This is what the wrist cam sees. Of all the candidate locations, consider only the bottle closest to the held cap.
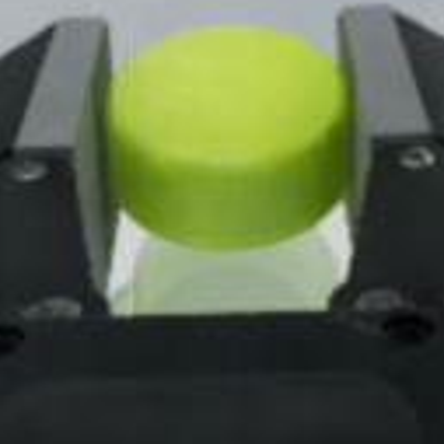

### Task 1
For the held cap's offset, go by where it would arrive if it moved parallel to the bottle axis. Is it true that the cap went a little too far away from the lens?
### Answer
Yes

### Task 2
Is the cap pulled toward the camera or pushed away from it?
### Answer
pushed

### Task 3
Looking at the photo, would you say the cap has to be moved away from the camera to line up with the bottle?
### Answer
No

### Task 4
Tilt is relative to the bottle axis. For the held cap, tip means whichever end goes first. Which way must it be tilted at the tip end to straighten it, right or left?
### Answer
left

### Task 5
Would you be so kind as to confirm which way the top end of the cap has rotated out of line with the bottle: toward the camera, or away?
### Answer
Away

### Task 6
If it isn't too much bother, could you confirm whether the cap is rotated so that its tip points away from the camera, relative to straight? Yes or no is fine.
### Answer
No

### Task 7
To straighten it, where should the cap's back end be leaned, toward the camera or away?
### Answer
It should be leaned toward the camera.

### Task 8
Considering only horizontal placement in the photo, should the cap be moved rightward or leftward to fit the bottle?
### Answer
It should be moved rightward.
